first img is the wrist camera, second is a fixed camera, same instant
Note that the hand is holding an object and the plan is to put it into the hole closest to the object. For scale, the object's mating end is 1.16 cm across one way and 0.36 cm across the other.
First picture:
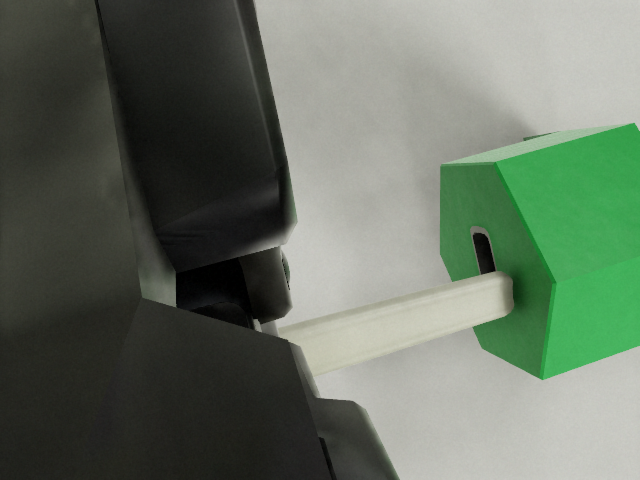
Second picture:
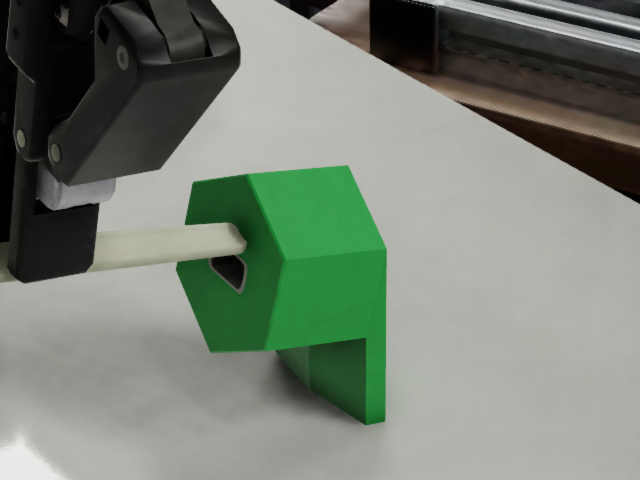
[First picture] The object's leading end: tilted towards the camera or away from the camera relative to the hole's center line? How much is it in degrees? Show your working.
Leading end at (510, 291)
30 mm back along its center line: (382, 328)
If it were straight, that would be at (383, 332)
The difference has a component of 0.0 px towards the camera
At about 1.18 px/mm, that's 0.0 / 1.18 = 0.0 mm
Its back end leans asin(0.0 / 30) = 0° that way
Final answer: 0°
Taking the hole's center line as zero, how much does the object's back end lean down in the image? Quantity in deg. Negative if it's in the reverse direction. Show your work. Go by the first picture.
Leading end at (510, 291)
30 mm back along its center line: (382, 328)
If it were straight, that would be at (383, 332)
The difference has a component of 3.9 px up in the image
At about 4.83 px/mm, that's 3.9 / 4.83 = 0.8 mm
Its back end leans asin(0.8 / 30) = 2° that way, so its leading end points down in the image
Final answer: -2
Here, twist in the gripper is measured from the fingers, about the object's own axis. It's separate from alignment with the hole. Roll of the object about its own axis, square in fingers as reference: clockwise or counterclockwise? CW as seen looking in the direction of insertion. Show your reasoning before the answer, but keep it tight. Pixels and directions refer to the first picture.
Across its leading end, its midline runs from (509, 271) to (511, 310)
Square in the fingers, that would run from (507, 269) to (514, 311)
So it's rolled about 12° clockwise
Final answer: Clockwise
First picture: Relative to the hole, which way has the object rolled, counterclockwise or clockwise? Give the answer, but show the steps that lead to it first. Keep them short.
Across its leading end, its midline runs from (509, 271) to (511, 310)
Matched to the hole, that would run from (506, 269) to (514, 312)
So it's rolled about 16° clockwise
Final answer: Clockwise
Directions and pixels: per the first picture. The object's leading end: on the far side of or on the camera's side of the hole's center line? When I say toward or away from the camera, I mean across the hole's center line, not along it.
Camera's side
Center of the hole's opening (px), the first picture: (486, 266)
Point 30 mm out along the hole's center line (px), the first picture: (366, 303)
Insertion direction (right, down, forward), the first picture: [0.94, -0.27, 0.20]
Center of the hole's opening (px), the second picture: (227, 265)
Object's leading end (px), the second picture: (240, 237)
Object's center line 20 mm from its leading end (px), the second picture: (177, 243)
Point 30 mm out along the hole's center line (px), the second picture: (135, 275)
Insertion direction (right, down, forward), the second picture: [0.81, -0.09, 0.57]
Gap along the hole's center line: 0.6 mm
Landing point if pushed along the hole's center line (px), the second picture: (242, 237)
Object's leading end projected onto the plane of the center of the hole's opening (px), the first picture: (513, 290)
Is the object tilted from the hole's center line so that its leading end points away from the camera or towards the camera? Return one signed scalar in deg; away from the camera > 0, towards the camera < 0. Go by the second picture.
-1
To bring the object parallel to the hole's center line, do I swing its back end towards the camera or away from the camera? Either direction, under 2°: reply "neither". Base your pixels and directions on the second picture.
neither
